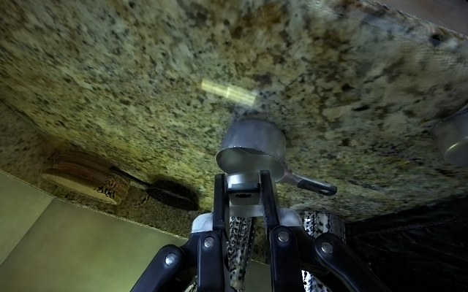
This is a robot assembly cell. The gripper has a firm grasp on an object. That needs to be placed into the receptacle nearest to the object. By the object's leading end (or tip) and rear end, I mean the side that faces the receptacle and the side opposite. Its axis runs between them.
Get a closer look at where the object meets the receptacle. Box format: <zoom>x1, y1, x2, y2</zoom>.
<zoom>170, 110, 300, 240</zoom>
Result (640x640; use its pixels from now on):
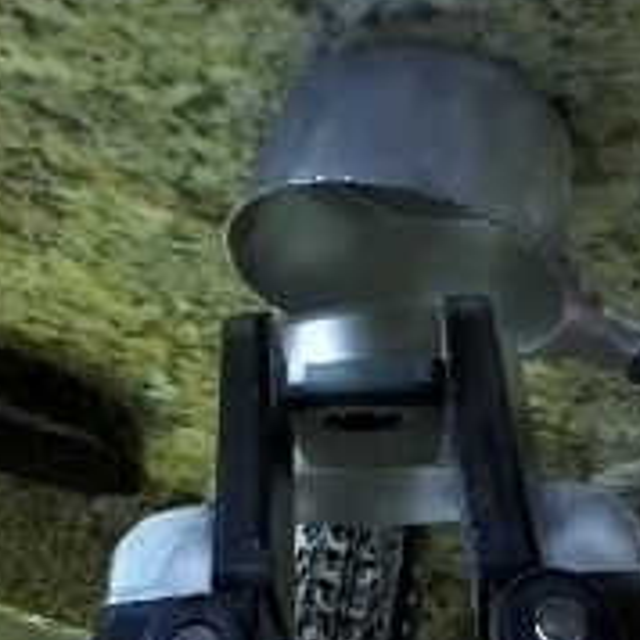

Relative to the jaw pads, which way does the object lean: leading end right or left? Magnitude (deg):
Right, 2 deg

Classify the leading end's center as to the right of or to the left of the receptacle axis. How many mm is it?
Right, 0.6 mm

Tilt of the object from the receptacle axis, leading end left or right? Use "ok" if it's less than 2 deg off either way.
Left

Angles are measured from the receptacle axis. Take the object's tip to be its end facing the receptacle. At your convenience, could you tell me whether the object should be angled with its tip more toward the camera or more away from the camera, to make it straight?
Away

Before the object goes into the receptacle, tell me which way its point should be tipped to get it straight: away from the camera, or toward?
Away
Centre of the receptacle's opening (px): (390, 283)
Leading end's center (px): (377, 348)
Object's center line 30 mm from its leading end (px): (383, 479)
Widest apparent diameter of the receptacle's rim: 343 px
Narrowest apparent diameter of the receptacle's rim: 162 px
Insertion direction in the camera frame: [0.25, -0.80, 0.54]
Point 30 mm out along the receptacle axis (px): (363, 395)
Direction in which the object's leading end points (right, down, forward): [-0.02, -0.88, 0.48]
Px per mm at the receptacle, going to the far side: 1.9
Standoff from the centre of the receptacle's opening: 18.2 mm
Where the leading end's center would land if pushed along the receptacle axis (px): (393, 281)
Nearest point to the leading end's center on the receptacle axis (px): (374, 349)
